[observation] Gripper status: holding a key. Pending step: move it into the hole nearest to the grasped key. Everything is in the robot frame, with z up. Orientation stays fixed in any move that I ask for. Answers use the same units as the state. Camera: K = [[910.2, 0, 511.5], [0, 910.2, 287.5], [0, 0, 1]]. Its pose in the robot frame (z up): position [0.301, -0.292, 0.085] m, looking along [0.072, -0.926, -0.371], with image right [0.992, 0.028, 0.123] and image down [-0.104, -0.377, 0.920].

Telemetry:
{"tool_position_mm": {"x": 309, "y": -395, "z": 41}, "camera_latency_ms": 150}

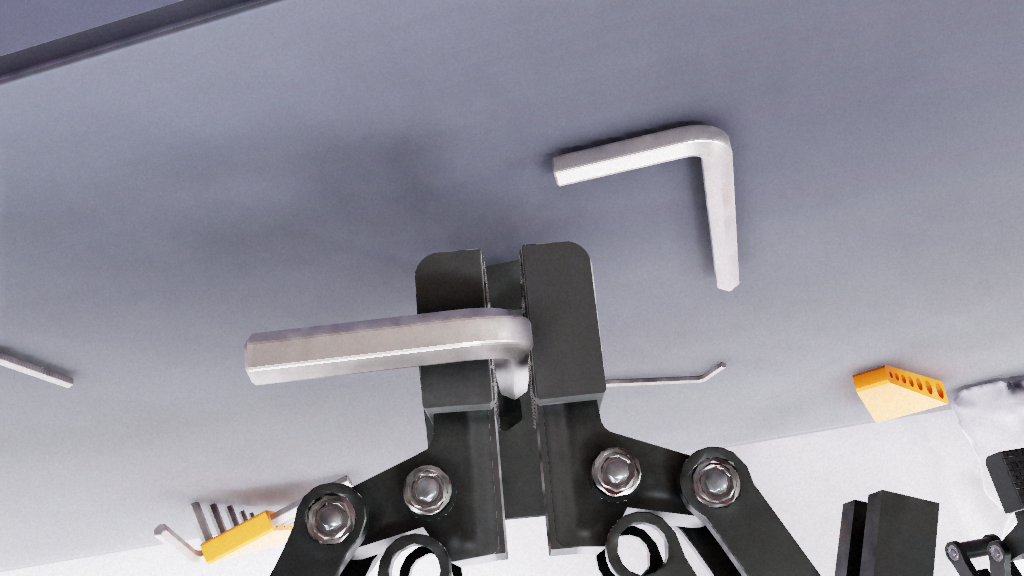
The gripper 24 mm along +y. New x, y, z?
{"x": 309, "y": -371, "z": 41}
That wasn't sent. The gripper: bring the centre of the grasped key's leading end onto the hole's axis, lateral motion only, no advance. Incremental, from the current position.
{"x": -2, "y": -2, "z": 4}
